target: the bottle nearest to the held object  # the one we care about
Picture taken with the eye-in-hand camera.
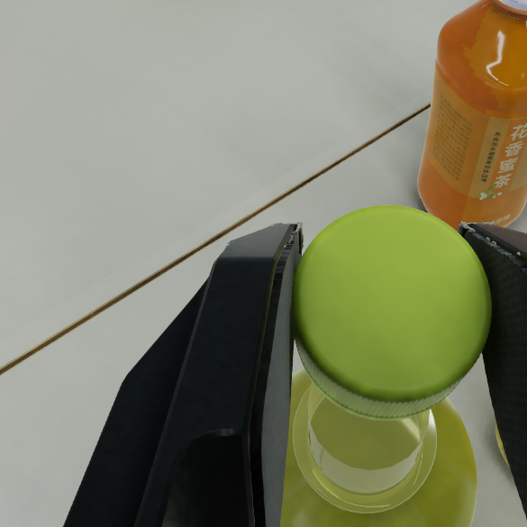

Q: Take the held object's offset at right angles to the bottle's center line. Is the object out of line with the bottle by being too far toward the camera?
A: No
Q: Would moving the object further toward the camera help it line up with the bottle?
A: Yes
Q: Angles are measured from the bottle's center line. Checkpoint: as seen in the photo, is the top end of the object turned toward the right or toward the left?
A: right
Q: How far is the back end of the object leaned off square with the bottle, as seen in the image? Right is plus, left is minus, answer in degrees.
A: 2°
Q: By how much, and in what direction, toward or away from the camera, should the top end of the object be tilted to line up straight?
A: 11° away from the camera
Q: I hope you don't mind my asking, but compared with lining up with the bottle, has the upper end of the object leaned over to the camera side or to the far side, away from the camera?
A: Camera side
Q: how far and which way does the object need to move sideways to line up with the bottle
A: 0.6 mm left
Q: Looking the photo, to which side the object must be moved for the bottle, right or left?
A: Left
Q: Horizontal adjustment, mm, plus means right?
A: -0.6 mm
